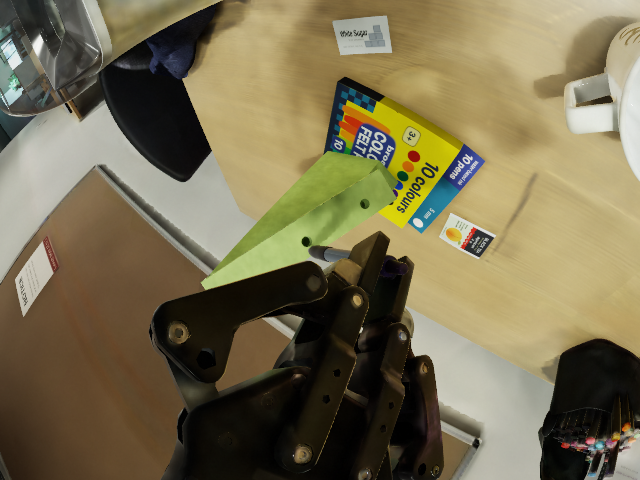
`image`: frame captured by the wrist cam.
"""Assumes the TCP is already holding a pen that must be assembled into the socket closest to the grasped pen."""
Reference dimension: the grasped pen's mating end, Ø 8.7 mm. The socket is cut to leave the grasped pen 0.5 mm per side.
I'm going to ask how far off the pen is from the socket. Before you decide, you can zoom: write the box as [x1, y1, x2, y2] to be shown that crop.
[270, 210, 370, 310]
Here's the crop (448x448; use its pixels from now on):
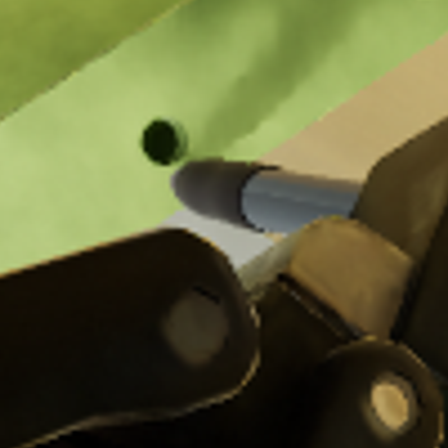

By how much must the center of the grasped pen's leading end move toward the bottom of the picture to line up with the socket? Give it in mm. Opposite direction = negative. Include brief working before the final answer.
Leading end at (178,181), socket at (164,141)
Gap along the axis ≈ 2.4 mm
Pushed straight in, it lands at (176,180)
Its miss has a component of 39.3 px toward the bottom of the picture
Scale that way ≈ 5.06 px/mm
Offset = 39.3 / 5.06 = 7.8 mm
Answer: -7.8

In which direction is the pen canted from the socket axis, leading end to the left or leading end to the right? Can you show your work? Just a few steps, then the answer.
Leading end at (178,181)
50 mm back along its center line: (265,199)
If it were straight, that would be at (232,194)
The difference has a component of 33.3 px to the right
At about 6.15 px/mm, that's 33.3 / 6.15 = 5.4 mm
Its rear end leans asin(5.4 / 50) = 6° that way, so its leading end points to the left
Answer: left

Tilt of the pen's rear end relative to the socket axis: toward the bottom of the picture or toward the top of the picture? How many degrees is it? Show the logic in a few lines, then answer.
Leading end at (178,181)
50 mm back along its center line: (265,199)
If it were straight, that would be at (232,194)
The difference has a component of 5.4 px toward the bottom of the picture
At about 6.3 px/mm, that's 5.4 / 6.3 = 0.9 mm
Its rear end leans asin(0.9 / 50) = 1° that way, so its leading end points toward the top of the picture
Answer: down, 1°

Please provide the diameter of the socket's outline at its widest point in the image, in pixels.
49 px

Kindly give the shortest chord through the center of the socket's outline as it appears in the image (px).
48 px

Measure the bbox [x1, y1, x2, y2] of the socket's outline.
[140, 117, 188, 166]

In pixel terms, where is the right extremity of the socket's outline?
(188,141)

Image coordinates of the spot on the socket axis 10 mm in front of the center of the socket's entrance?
(173,142)

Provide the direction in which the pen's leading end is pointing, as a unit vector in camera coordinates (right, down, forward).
[-0.31, -0.02, 0.95]

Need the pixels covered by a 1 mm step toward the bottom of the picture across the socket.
5.1
